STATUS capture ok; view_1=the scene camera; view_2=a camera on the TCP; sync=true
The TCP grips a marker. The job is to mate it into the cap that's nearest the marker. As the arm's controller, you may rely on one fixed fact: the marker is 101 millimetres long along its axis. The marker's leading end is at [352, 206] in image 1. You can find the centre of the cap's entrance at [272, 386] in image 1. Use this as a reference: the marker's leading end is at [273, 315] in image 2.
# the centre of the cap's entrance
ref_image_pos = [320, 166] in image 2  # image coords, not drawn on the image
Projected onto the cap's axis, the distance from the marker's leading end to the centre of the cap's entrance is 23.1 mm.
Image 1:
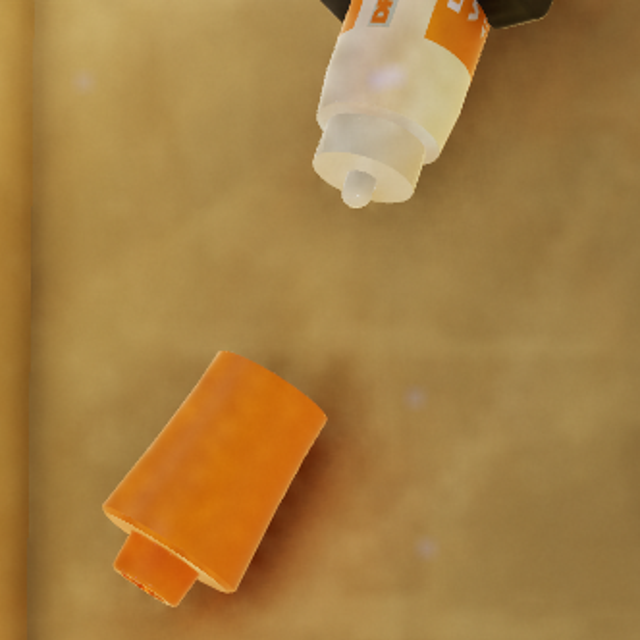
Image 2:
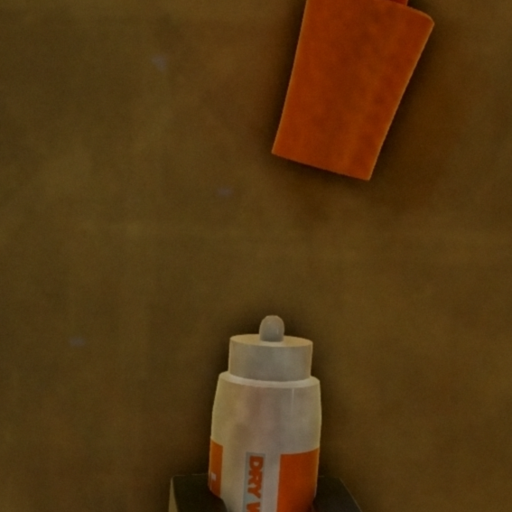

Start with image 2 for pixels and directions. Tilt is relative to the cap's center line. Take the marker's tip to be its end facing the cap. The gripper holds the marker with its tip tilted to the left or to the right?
The tip is tilted to the left.
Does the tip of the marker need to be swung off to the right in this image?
Yes.
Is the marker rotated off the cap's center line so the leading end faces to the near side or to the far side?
Far side
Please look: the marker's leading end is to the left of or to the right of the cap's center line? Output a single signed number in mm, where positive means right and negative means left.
+0.1
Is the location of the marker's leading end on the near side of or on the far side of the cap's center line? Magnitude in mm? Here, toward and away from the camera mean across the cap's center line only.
5.6 mm to the near side
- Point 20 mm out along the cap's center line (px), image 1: [359, 251]
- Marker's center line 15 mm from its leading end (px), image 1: [390, 98]
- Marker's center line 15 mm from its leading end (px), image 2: [266, 409]
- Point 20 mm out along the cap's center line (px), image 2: [280, 290]
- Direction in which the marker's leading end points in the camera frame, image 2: [0.03, -0.98, -0.22]
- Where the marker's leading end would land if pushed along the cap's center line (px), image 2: [320, 167]
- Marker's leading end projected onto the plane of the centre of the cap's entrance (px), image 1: [249, 364]
